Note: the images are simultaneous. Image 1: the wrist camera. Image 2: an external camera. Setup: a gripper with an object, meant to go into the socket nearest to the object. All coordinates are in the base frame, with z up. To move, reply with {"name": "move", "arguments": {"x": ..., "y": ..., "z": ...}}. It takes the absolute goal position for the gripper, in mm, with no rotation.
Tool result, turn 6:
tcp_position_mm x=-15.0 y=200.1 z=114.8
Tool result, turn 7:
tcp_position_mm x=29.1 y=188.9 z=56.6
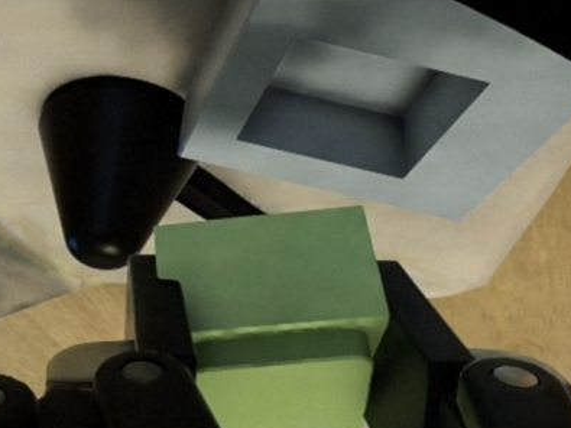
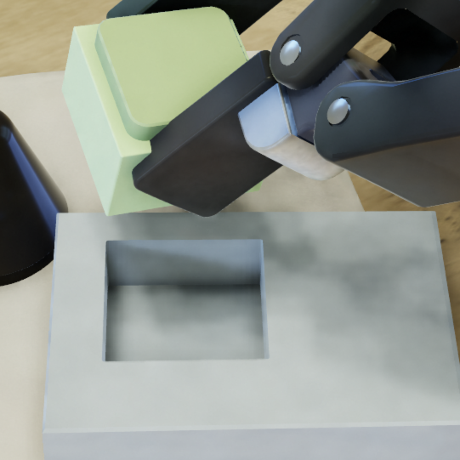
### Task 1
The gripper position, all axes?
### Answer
x=29.1 y=188.9 z=56.6
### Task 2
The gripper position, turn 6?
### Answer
x=-15.0 y=200.1 z=114.8
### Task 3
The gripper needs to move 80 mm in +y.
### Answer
{"name": "move", "arguments": {"x": 29.1, "y": 268.9, "z": 56.6}}
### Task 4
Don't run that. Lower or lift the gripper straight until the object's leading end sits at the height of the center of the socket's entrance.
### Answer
{"name": "move", "arguments": {"x": 29.1, "y": 188.9, "z": 24.4}}
